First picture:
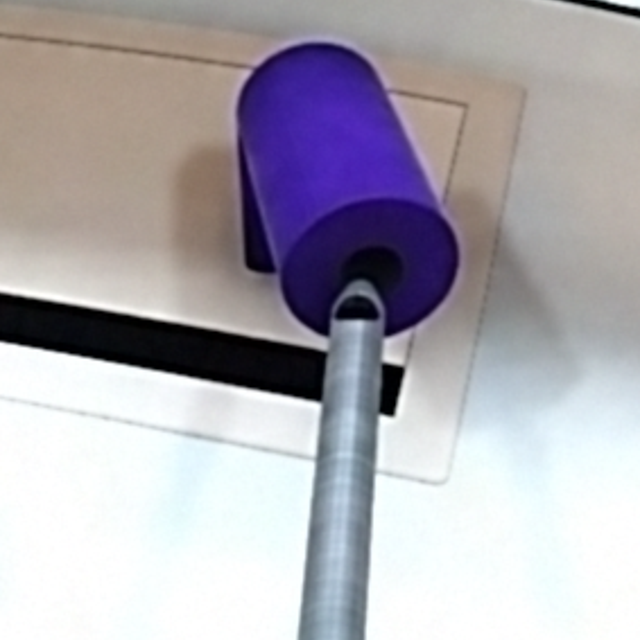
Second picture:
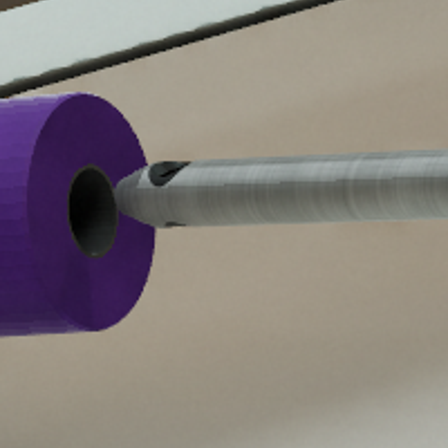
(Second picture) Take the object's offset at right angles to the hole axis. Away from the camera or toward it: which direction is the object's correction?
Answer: Away from the camera.
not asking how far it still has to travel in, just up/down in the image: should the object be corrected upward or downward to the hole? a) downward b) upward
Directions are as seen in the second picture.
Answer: a
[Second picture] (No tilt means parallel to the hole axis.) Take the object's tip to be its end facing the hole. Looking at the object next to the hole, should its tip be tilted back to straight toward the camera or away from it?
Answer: Its tip should be tilted back toward the camera.
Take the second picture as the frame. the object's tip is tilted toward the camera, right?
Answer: no
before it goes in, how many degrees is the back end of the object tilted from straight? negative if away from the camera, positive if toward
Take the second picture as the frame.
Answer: +15.1°
